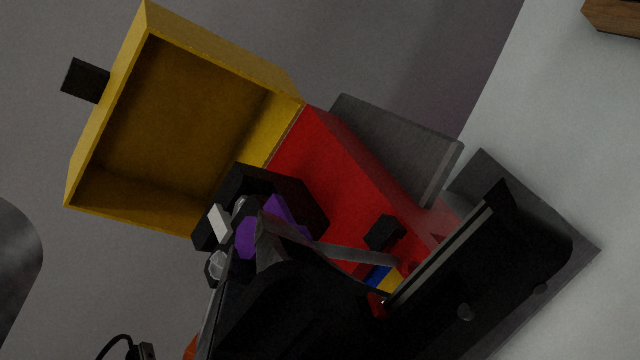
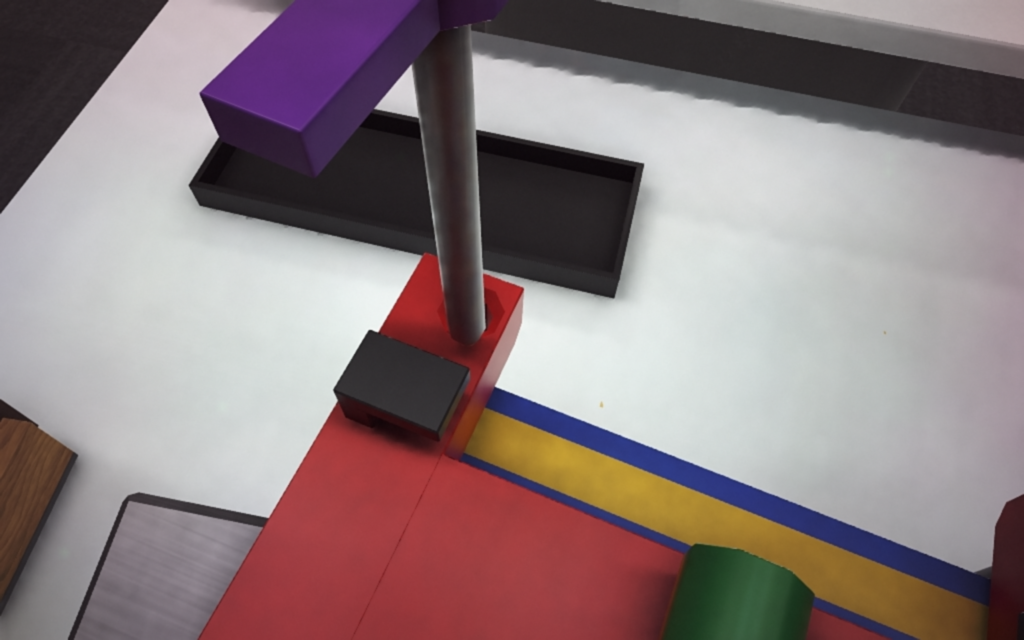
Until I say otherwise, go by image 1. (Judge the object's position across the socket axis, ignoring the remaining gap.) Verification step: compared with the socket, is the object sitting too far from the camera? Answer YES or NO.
YES
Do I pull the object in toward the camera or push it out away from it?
Pull it in toward the camera, 6.6 mm.
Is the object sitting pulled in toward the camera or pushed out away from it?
Pushed out away from the camera, 6.6 mm.
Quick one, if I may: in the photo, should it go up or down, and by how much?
Down, 2.3 mm
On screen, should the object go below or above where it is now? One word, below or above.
below
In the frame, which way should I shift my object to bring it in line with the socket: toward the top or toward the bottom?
bottom
